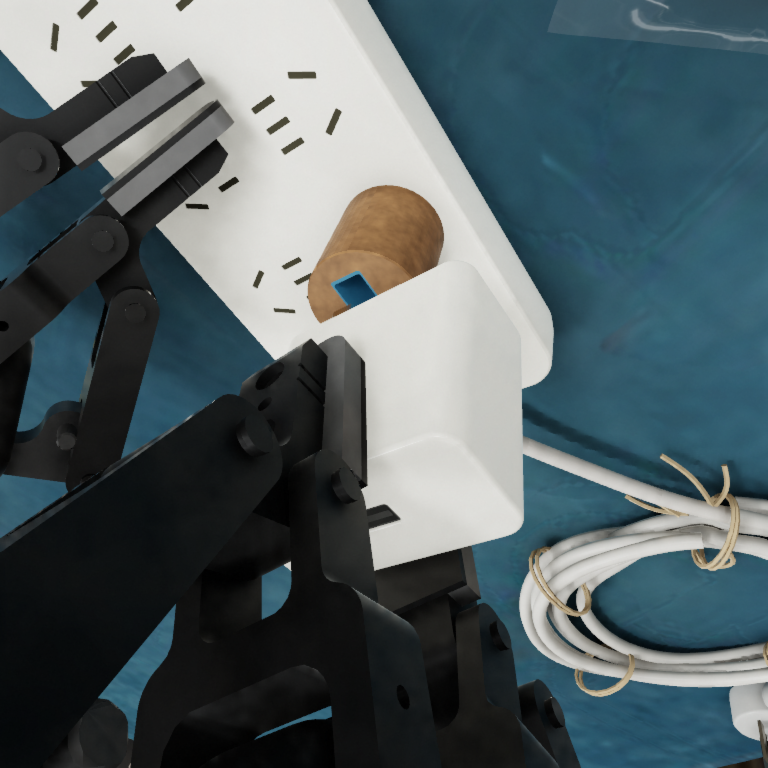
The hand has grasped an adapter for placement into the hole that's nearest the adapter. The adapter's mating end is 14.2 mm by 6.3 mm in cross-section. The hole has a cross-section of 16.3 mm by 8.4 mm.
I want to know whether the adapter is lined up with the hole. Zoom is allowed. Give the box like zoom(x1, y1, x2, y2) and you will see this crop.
zoom(300, 240, 430, 370)
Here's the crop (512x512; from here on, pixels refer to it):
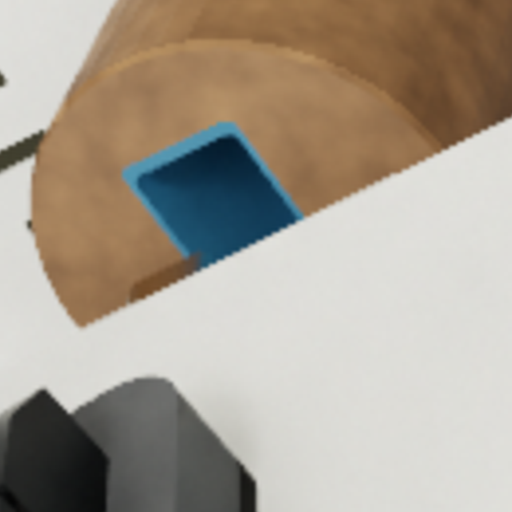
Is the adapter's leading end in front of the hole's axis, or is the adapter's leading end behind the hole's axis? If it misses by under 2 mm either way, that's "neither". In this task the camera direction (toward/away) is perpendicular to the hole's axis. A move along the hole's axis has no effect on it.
behind
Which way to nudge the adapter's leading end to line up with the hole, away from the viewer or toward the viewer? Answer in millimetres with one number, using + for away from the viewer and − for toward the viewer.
-4
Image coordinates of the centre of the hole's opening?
(253, 249)
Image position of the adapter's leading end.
(231, 340)
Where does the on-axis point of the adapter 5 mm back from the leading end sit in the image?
(218, 387)
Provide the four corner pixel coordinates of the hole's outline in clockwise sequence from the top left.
(131, 179), (233, 131), (371, 318), (271, 360)
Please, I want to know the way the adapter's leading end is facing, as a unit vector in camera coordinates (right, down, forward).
[0.14, -0.68, 0.72]
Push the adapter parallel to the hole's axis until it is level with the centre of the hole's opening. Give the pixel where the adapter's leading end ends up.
(247, 299)
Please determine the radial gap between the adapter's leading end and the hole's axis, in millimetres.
4
